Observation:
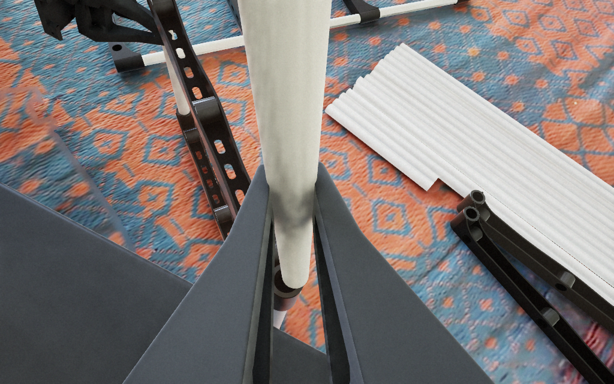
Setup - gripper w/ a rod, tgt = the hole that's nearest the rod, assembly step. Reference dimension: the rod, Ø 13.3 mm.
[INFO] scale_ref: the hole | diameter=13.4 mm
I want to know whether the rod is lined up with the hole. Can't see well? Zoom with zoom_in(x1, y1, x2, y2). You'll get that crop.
zoom_in(240, 220, 340, 320)
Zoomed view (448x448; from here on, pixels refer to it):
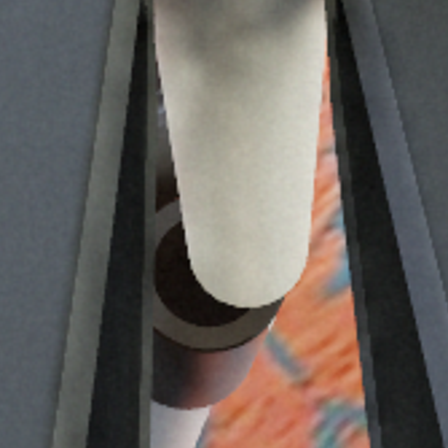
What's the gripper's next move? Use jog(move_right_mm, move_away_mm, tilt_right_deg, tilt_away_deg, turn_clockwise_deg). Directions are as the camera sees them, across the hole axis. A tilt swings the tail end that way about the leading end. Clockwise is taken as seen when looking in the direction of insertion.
jog(-3.6, 0.6, 5, 3, 0)
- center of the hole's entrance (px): x=208, y=270
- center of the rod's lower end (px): x=248, y=247
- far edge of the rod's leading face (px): x=265, y=190
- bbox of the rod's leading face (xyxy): [188, 188, 307, 307]
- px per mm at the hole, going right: 8.3
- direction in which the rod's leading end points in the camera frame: [-0.02, 0.45, 0.89]
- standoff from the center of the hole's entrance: 1.55 cm
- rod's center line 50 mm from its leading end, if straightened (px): x=303, y=82
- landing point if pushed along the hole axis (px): x=236, y=284
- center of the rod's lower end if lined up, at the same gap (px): x=219, y=232
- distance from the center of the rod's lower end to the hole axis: 0.37 cm
